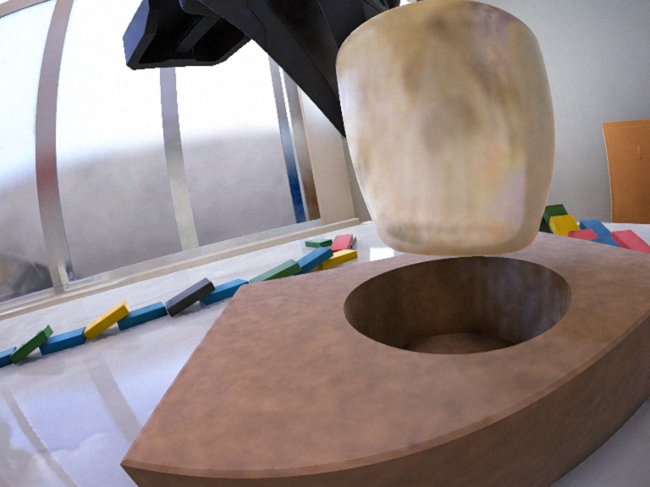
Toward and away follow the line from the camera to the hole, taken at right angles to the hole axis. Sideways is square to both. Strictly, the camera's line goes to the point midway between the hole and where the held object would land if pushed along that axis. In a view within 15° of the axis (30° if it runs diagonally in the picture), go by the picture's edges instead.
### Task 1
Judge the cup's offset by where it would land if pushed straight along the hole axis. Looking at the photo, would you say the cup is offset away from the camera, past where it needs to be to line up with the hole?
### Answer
Yes
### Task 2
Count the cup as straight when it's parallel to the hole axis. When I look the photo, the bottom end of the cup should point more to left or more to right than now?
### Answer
right
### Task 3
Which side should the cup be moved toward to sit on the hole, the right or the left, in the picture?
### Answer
left
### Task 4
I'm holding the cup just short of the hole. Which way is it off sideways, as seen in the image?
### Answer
Right.
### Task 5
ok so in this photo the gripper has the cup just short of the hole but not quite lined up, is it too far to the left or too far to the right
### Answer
too far to the right
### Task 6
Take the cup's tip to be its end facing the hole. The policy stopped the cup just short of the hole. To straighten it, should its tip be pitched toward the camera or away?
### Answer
Its tip should be pitched away from the camera.
